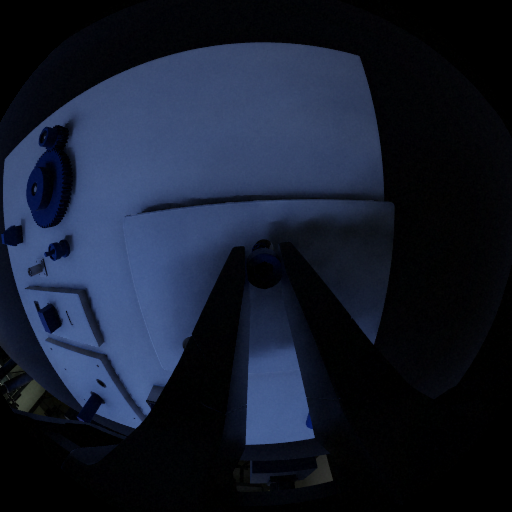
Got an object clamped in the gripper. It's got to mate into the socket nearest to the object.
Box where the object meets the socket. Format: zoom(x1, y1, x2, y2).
zoom(200, 190, 300, 290)
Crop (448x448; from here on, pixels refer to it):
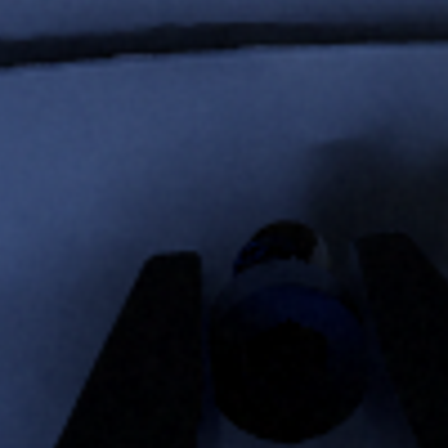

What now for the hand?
Move the object 2 mm to the right. Then slide it straight in.

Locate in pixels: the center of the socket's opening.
[286, 263]

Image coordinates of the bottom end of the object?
[271, 270]

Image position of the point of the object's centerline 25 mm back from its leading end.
[286, 352]

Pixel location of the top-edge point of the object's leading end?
[271, 232]

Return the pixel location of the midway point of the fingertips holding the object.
[264, 284]

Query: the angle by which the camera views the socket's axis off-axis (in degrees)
12.6°

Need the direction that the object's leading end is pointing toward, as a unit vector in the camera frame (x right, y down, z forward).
[-0.02, -0.28, 0.96]

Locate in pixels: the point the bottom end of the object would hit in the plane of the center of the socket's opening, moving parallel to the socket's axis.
[270, 265]
